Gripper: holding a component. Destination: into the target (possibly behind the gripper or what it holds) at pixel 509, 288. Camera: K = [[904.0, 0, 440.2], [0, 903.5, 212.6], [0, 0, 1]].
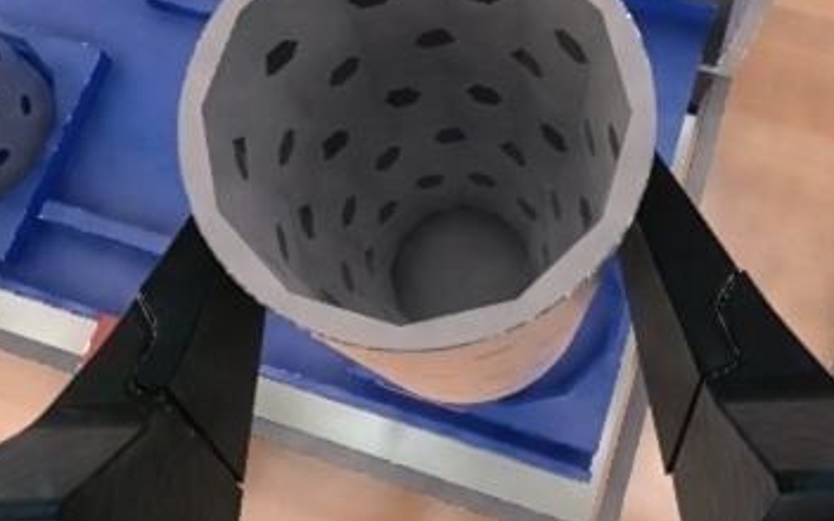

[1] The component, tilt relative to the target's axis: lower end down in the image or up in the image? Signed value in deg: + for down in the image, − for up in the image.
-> -3
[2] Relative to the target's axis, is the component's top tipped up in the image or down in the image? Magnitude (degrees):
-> down, 3°
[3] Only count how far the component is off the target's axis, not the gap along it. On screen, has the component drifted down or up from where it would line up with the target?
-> Down
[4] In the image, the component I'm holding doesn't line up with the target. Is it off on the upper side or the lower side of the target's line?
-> lower
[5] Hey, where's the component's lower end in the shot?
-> [462, 277]
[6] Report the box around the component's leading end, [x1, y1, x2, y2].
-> [341, 161, 586, 402]
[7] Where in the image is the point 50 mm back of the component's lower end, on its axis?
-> [447, 226]
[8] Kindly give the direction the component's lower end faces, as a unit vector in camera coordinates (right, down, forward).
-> [0.08, 0.26, 0.96]
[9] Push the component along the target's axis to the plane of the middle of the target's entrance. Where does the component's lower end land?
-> [470, 316]
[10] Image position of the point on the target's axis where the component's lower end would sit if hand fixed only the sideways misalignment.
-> [509, 243]
